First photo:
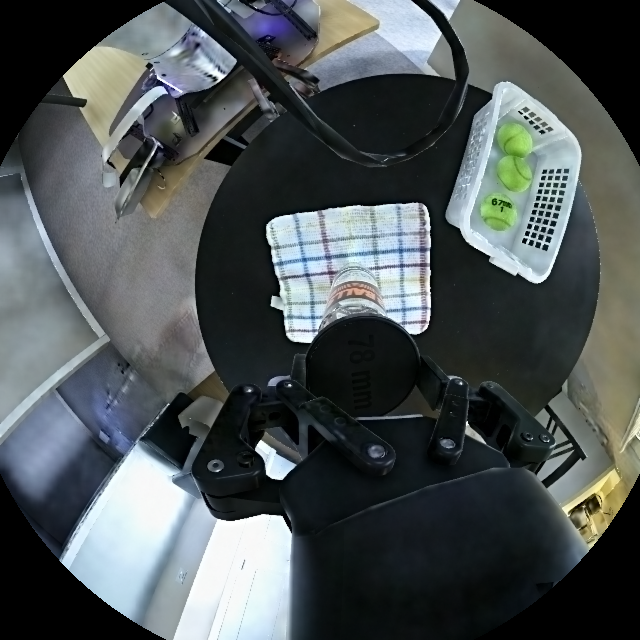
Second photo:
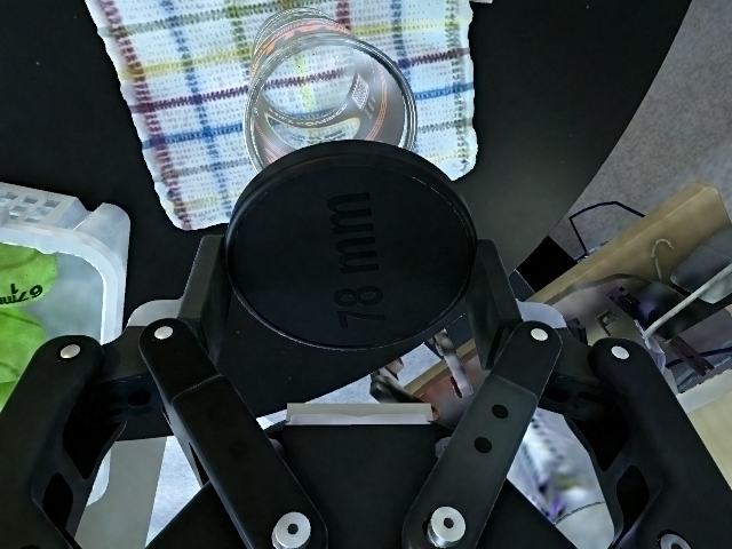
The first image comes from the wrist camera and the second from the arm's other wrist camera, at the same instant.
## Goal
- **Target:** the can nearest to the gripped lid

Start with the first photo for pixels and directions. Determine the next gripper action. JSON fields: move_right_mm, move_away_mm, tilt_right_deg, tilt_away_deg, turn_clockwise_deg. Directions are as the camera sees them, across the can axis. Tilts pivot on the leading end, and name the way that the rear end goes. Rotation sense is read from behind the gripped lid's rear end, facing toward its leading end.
{"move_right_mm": -4.8, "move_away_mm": 18.6, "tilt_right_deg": -8, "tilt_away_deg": 9, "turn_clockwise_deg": 0}
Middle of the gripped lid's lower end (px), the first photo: (361, 369)
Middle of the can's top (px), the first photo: (355, 340)
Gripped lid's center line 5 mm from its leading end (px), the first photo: (363, 372)
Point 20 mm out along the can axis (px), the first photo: (355, 351)
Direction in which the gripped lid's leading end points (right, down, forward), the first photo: [-0.01, -0.26, 0.96]
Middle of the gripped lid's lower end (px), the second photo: (352, 251)
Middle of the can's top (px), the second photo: (333, 131)
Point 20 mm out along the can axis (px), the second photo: (339, 145)
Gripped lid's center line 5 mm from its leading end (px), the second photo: (352, 261)
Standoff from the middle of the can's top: 72.3 mm
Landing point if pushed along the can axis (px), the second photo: (327, 174)
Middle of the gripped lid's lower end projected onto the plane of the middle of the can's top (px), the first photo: (359, 322)

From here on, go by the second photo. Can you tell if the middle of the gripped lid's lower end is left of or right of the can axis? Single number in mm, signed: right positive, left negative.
-8.8

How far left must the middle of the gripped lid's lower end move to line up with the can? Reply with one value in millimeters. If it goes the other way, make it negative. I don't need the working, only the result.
-8.8
